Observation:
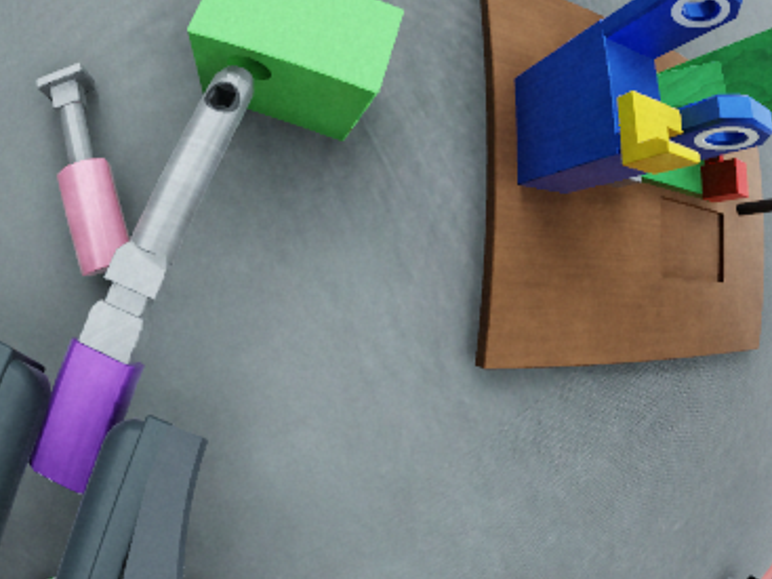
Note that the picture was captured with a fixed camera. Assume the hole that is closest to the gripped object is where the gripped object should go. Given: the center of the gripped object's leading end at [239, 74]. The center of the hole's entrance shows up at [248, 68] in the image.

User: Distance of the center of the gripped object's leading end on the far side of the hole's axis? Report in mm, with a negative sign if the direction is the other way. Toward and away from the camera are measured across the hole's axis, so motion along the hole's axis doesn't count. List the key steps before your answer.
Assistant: Leading end at [239, 74], hole at [248, 68]
Gap along the axis ≈ 1.8 mm
Pushed straight in, it lands at [242, 67]
Its miss has a component of 2.0 px away from the camera
Scale that way ≈ 1.71 px/mm
Offset = 2.0 / 1.71 = 1.2 mm
Answer: 1.2
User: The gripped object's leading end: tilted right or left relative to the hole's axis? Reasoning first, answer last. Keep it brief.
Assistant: Leading end at [239, 74]
50 mm back along its center line: [141, 273]
If it were straight, that would be at [163, 281]
The difference has a component of 21.9 px left
At about 4.74 px/mm, that's 21.9 / 4.74 = 4.6 mm
Its tail end leans asin(4.6 / 50) = 5° that way, so its leading end points right
Answer: Right
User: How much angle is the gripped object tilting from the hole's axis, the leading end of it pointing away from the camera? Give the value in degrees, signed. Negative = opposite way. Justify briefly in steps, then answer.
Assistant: If it were straight, the gripped object would be seen about 67° from end-on
It's seen about 60° from end-on
Its tail end leans 67 - 60 = 7° toward the camera, so its leading end points away from the camera
Answer: 7
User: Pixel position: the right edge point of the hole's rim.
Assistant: [270, 76]
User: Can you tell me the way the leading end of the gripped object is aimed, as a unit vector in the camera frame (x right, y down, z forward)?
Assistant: [0.35, -0.90, 0.24]
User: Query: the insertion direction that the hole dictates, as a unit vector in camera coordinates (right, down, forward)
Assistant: [0.31, -0.95, 0.09]
